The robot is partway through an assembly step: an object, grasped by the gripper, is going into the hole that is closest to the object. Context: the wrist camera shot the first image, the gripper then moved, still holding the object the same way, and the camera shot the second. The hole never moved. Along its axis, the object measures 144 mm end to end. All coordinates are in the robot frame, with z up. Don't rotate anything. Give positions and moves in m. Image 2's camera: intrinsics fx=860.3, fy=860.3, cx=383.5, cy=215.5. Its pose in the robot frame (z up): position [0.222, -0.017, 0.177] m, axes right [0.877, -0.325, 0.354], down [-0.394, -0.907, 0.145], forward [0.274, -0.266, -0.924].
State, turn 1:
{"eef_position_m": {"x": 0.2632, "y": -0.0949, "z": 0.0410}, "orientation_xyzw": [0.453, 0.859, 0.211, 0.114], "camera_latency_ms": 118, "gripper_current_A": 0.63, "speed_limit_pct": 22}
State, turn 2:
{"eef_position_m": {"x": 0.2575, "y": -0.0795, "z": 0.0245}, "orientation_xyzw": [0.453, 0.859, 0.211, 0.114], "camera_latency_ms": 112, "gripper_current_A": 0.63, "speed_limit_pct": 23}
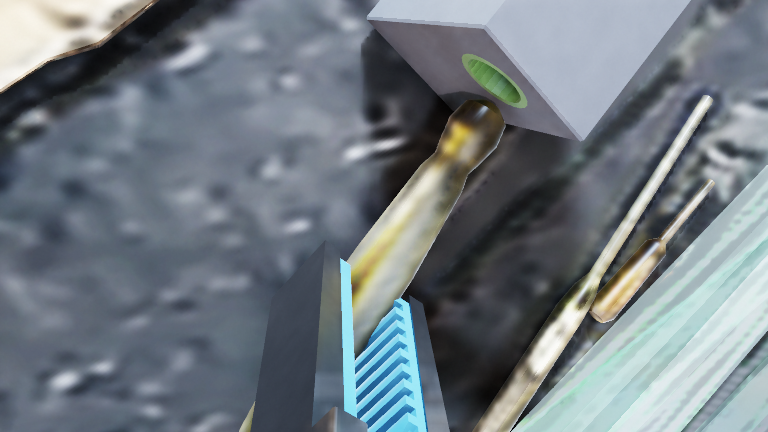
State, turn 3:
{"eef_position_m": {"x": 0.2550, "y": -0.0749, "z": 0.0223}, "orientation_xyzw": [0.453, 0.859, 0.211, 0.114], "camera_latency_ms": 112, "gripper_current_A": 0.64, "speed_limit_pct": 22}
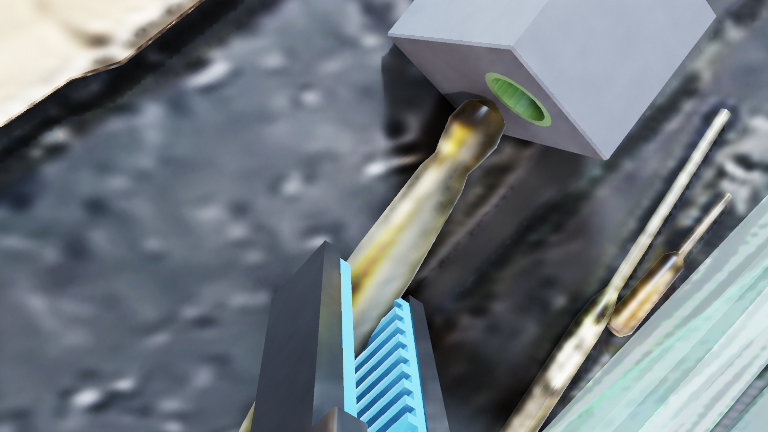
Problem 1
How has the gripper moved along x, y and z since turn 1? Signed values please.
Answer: {"x": -0.0082, "y": 0.0200, "z": -0.0187}
